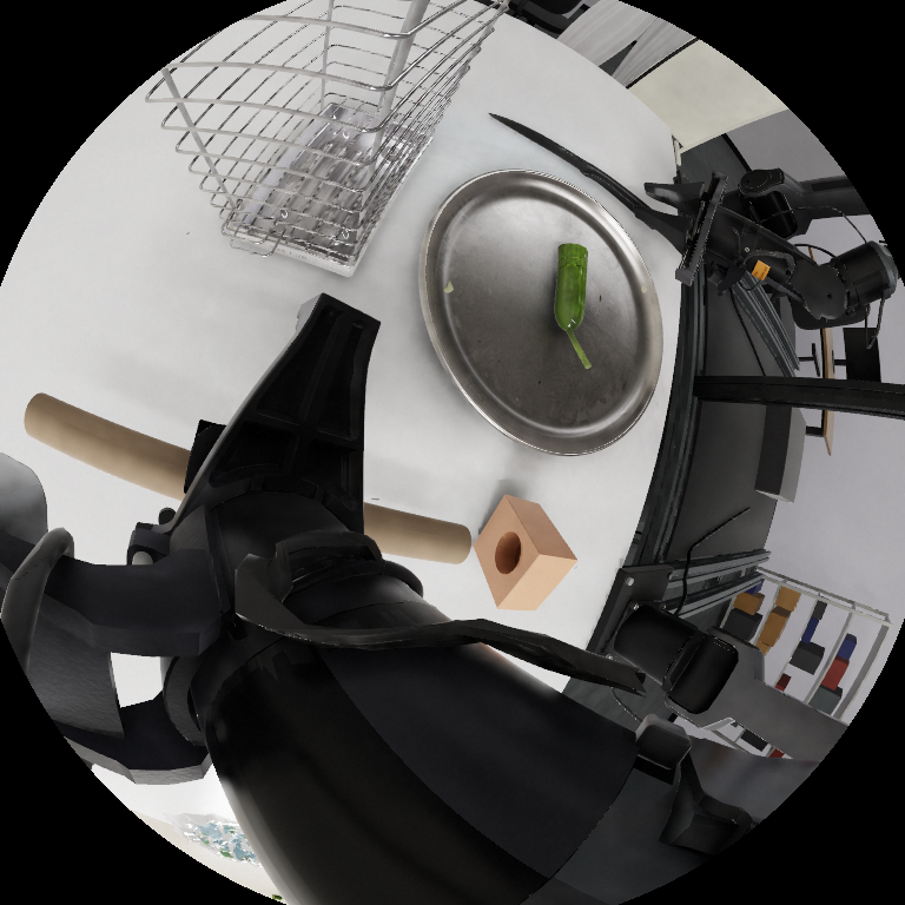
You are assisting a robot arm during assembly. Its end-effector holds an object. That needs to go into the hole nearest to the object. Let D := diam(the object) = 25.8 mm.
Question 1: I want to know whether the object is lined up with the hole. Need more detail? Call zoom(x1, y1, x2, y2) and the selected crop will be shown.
zoom(330, 460, 560, 690)
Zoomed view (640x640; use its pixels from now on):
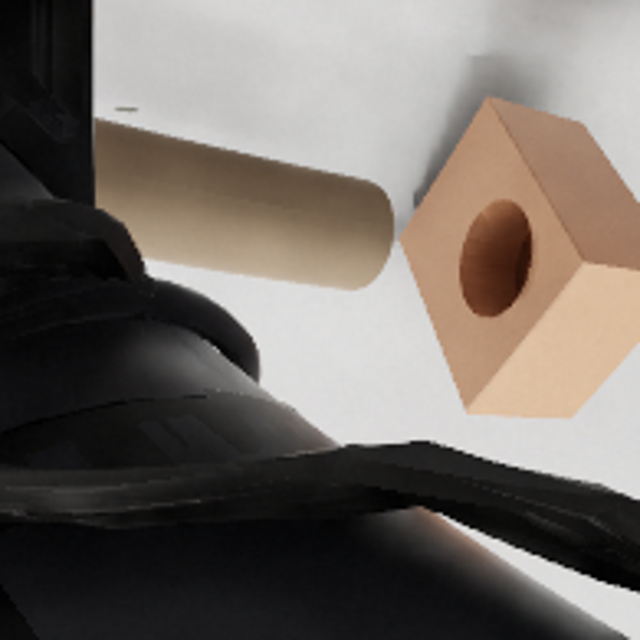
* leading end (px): [366, 237]
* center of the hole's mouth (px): [494, 258]
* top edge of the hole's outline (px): [505, 199]
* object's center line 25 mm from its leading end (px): [269, 219]
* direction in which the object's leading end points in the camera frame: [0.84, 0.28, 0.47]
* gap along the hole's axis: 33.3 mm
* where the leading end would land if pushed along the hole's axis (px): [485, 259]
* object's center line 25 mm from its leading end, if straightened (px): [265, 216]
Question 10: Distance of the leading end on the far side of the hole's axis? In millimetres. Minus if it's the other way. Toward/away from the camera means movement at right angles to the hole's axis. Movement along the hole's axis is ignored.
+3.5
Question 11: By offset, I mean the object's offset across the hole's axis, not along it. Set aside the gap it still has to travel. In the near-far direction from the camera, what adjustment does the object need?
Move it nearer the camera.
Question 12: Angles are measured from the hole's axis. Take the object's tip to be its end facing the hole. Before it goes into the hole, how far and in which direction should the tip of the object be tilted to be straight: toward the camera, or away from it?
6° toward the camera
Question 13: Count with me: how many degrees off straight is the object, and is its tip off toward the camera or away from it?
6 degrees, away from the camera.
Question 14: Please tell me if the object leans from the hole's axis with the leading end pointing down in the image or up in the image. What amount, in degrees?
1° up
